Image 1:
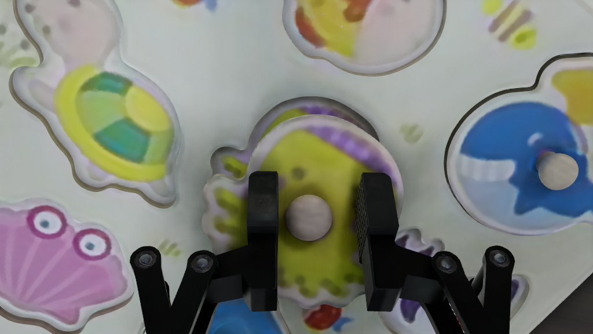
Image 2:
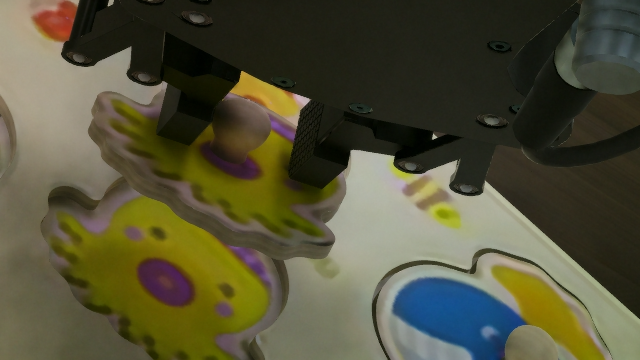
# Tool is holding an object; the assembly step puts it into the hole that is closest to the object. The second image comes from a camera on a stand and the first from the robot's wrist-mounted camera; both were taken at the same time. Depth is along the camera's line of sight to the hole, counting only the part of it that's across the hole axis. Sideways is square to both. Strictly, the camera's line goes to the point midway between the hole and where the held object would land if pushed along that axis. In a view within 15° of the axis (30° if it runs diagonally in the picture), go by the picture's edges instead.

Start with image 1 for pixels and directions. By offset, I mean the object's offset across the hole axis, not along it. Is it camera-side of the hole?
Yes.
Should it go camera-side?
No.
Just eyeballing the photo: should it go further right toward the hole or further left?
It should go further right.
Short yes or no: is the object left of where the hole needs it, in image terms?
Yes
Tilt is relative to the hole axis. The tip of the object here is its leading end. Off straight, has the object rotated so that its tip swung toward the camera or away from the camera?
Away from the camera
